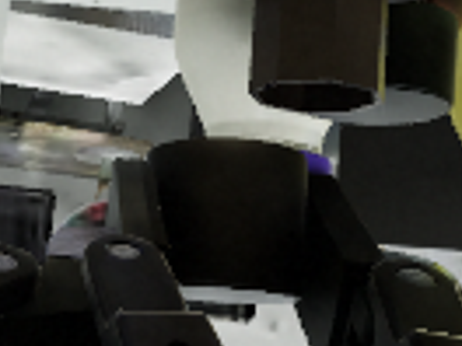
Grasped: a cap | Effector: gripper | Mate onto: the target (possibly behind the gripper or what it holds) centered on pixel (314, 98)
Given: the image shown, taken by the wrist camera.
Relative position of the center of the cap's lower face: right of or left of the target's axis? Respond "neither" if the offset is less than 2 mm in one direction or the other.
Left

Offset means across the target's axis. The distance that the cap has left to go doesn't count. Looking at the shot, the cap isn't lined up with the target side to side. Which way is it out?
Left

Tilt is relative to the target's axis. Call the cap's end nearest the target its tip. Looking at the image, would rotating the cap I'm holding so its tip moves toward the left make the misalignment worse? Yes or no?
Yes

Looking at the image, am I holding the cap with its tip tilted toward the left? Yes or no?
Yes

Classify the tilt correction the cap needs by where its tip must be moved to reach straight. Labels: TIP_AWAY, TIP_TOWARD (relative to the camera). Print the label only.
TIP_TOWARD
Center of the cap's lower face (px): (224, 157)
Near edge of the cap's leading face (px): (222, 135)
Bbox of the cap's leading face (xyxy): [146, 135, 307, 175]
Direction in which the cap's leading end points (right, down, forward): [0.09, -0.97, 0.24]
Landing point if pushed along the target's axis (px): (229, 91)
